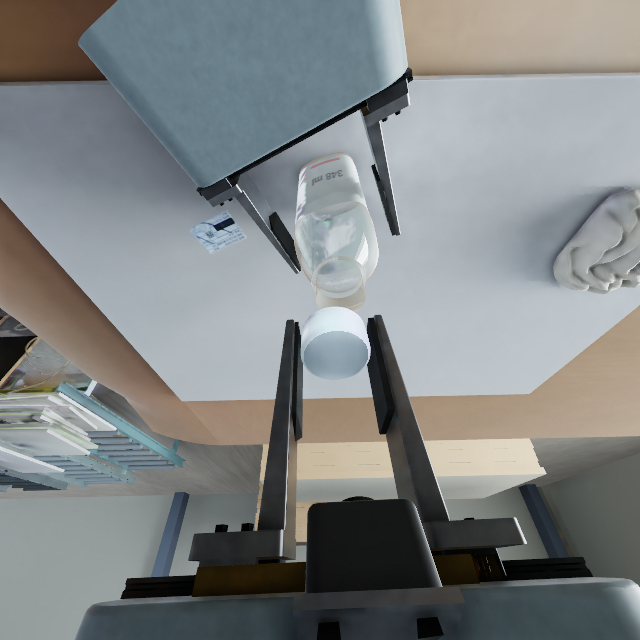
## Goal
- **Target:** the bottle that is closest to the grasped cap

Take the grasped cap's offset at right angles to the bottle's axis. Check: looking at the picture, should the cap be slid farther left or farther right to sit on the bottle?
Farther right
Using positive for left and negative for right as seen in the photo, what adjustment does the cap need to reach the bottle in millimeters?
-6 mm
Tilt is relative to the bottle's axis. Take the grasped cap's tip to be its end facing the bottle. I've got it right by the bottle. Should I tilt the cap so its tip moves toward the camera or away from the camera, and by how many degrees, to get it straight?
Tip toward the camera, 14°
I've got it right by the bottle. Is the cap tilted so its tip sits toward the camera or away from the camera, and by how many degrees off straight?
Tip away from the camera, 14°
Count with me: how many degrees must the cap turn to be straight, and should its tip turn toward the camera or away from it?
14 degrees, toward the camera.
